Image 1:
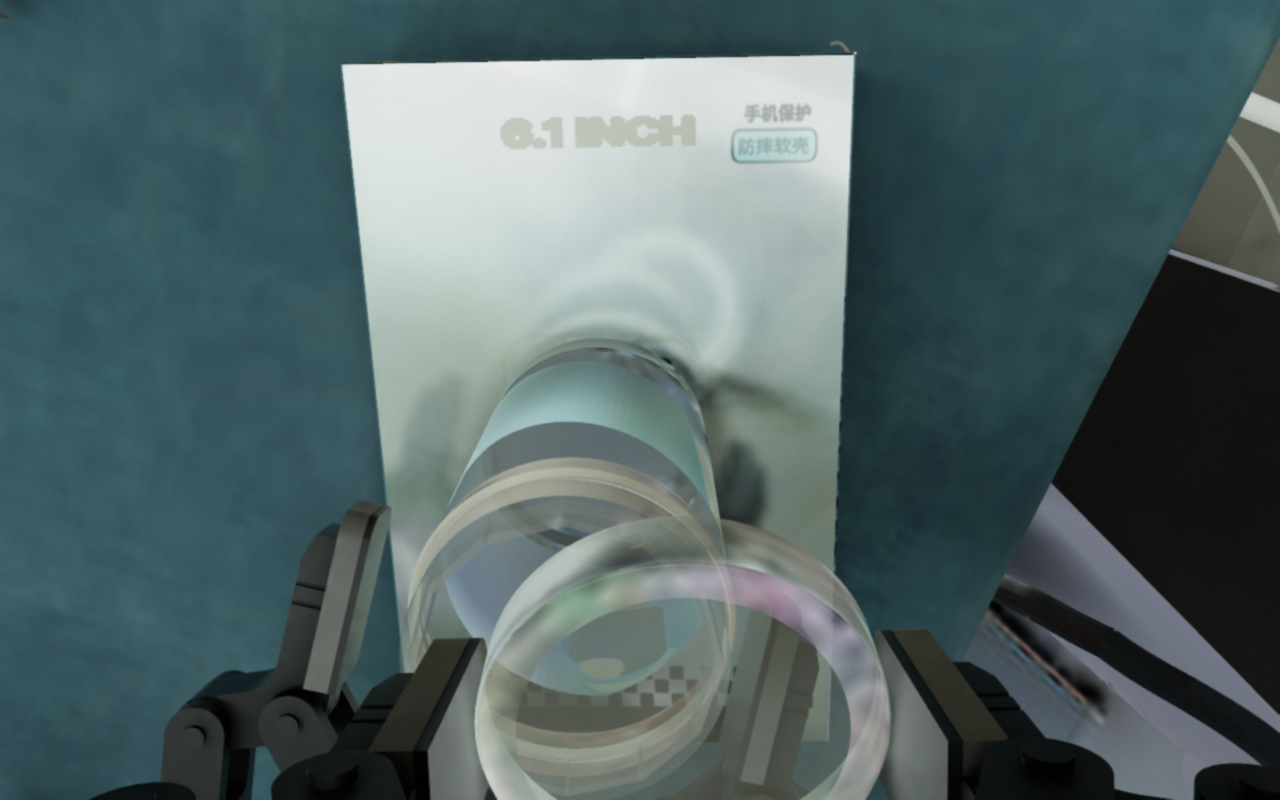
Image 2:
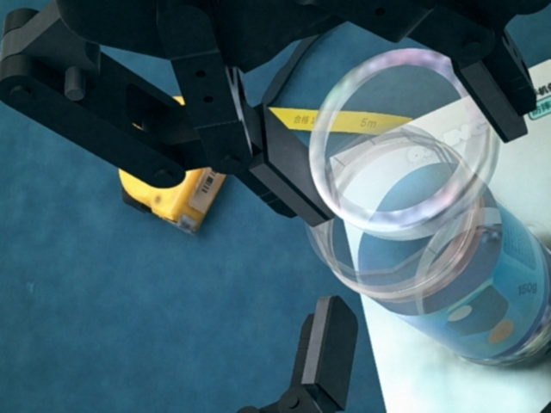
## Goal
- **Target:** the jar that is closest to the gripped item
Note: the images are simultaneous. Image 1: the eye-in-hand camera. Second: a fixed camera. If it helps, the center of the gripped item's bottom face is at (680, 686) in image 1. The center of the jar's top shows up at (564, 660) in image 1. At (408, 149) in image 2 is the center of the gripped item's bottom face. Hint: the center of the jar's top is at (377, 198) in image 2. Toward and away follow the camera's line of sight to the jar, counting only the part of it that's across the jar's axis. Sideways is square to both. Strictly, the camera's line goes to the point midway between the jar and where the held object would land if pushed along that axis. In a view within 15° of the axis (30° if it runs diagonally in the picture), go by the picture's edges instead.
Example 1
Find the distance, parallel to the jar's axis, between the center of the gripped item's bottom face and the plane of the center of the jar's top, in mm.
13.4 mm

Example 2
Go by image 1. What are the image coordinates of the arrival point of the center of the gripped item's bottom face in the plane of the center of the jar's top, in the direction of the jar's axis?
(678, 637)

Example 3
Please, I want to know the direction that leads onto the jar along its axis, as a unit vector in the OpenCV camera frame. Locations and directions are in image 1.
[0.01, -0.30, 0.95]

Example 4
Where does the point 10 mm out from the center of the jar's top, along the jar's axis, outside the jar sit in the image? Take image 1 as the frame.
(559, 697)

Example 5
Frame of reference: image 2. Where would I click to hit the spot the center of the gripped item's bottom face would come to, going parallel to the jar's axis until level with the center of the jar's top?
(426, 166)

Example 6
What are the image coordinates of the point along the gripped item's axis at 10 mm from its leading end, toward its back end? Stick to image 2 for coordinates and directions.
(395, 138)

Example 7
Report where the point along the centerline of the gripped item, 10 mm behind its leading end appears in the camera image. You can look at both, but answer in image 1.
(683, 735)

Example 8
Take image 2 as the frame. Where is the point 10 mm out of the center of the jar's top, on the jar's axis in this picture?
(363, 187)

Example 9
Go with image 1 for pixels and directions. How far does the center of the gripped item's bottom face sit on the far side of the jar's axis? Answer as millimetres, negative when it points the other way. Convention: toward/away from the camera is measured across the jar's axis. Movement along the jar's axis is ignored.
-5.0

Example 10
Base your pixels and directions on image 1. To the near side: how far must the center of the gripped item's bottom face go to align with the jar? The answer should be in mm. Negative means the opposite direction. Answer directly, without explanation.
-5.0

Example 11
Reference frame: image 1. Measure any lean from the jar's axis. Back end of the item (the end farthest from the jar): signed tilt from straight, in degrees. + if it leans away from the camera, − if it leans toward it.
5°

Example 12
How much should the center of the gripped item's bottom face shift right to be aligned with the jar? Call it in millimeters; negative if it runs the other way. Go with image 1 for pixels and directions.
-17.5

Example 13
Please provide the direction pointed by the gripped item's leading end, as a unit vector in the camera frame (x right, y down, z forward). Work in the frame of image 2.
[0.48, 0.26, 0.84]
